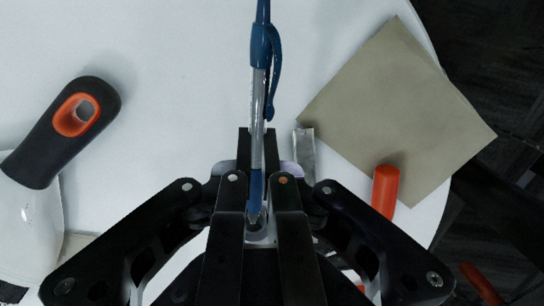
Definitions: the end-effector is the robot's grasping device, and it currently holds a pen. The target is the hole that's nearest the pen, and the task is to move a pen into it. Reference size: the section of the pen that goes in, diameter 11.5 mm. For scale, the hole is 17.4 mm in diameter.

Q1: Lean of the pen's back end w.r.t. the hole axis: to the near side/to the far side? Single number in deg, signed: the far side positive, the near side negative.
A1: 14
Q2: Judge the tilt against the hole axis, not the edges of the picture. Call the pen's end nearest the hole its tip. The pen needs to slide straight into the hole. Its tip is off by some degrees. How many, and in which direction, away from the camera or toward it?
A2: 14 degrees, toward the camera.
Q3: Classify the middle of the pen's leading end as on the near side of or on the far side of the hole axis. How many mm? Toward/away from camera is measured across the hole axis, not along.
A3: near side, 7.8 mm
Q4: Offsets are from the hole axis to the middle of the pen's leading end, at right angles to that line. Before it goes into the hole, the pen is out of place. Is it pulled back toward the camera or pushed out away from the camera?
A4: Pulled back
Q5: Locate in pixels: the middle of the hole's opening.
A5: x=253, y=221
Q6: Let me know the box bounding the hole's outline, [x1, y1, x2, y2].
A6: [241, 211, 264, 231]
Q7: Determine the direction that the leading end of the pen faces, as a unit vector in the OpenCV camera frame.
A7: [-0.08, 0.79, 0.60]
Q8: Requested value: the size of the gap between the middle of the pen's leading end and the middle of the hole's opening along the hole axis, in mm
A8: 15.6 mm
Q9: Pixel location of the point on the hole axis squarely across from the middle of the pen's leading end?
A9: x=253, y=212
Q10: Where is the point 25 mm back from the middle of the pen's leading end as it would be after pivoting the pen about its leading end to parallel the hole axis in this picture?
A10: x=253, y=205
